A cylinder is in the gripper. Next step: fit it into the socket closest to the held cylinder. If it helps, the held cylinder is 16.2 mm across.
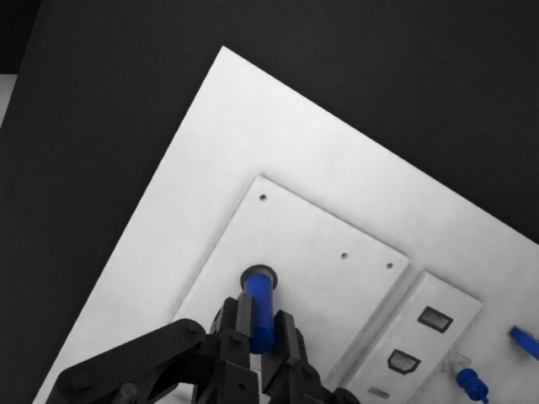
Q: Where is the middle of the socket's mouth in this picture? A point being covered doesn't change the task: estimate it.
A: (258, 281)

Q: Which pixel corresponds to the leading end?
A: (258, 285)

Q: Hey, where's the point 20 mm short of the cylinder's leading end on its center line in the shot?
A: (258, 305)

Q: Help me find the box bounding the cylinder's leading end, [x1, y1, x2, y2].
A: [244, 273, 272, 297]

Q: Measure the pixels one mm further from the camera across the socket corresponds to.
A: 1.5

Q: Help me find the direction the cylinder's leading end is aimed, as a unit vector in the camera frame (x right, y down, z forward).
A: [-0.01, -0.33, 0.94]

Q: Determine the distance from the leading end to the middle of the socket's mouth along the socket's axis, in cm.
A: 0.40

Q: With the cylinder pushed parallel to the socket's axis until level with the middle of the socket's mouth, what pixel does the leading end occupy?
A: (258, 282)

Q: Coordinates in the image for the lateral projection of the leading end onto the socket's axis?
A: (259, 284)

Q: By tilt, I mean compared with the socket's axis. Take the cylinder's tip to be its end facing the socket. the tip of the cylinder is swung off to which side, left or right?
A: right

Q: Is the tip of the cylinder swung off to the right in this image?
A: Yes.

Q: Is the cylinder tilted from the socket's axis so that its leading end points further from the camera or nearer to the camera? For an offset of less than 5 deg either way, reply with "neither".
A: neither
